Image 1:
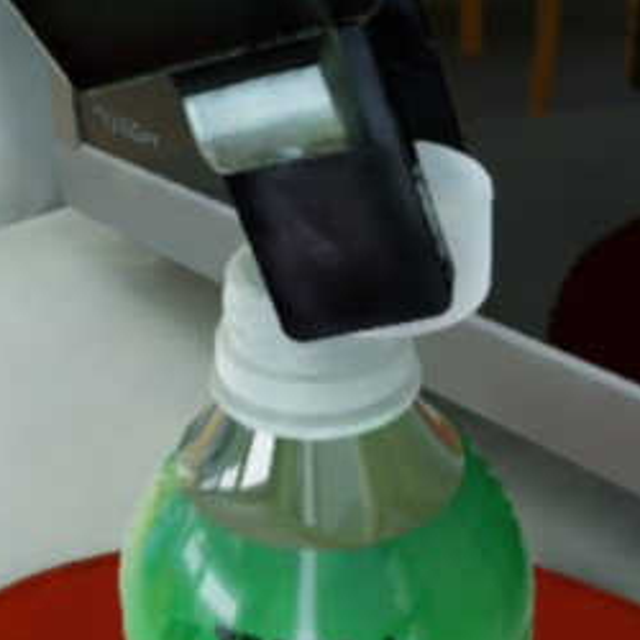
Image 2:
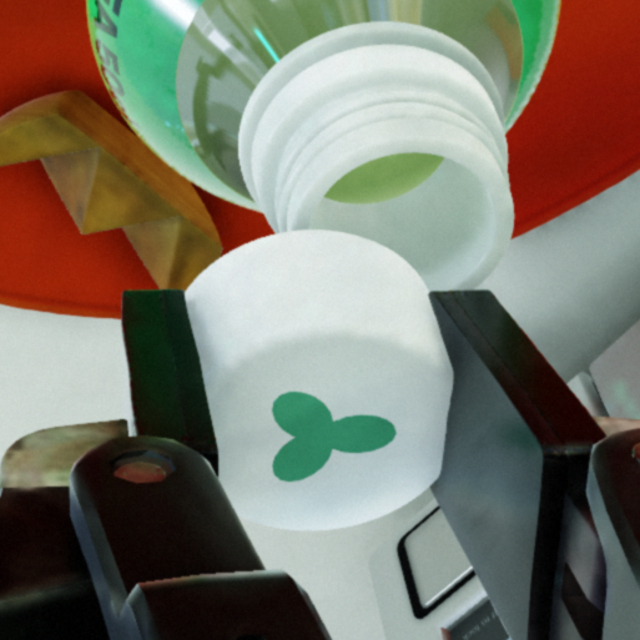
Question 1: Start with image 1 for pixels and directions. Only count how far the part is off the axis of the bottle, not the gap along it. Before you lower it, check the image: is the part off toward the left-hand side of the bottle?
No

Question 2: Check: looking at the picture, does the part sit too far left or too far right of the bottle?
Too far right

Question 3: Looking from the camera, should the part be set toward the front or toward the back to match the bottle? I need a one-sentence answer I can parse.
It should be set toward the back.

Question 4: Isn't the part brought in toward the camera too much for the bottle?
Yes

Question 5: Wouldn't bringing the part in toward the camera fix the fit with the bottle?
No
